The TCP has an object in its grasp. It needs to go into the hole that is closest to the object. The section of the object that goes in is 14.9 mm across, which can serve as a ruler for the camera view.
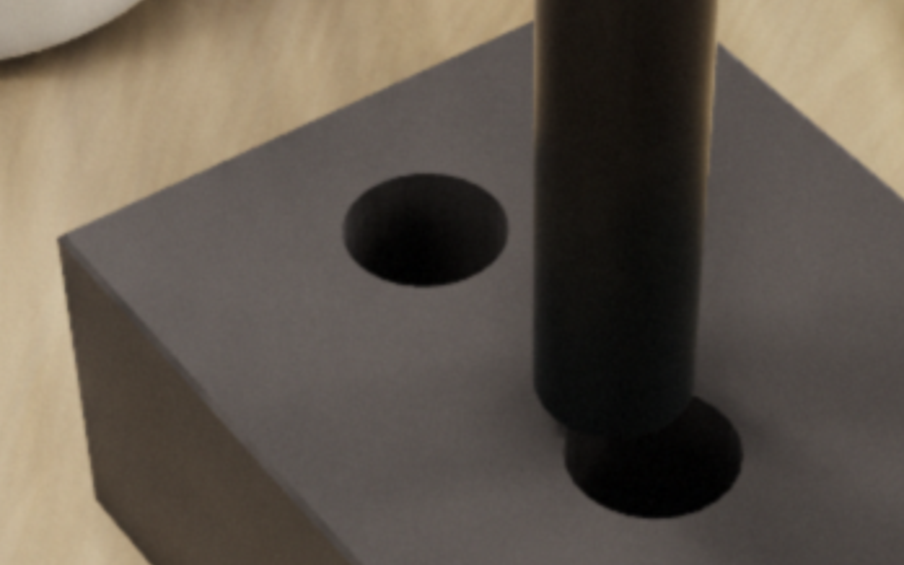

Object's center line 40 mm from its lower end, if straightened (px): (625, 42)
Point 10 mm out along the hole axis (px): (656, 375)
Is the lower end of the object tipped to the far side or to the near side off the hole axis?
Far side
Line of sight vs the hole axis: 43°
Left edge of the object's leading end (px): (532, 378)
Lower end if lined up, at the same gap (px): (654, 430)
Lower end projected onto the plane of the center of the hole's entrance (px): (612, 403)
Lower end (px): (613, 382)
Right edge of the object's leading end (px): (695, 385)
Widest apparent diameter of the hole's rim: 181 px
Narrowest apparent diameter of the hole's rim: 131 px
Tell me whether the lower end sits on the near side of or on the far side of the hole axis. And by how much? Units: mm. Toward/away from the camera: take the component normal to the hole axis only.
Far side, 6.0 mm
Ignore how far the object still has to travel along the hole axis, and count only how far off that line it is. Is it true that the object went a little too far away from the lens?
Yes
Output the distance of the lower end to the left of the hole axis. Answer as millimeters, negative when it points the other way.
3.9
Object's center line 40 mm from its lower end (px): (624, 56)
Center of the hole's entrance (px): (653, 452)
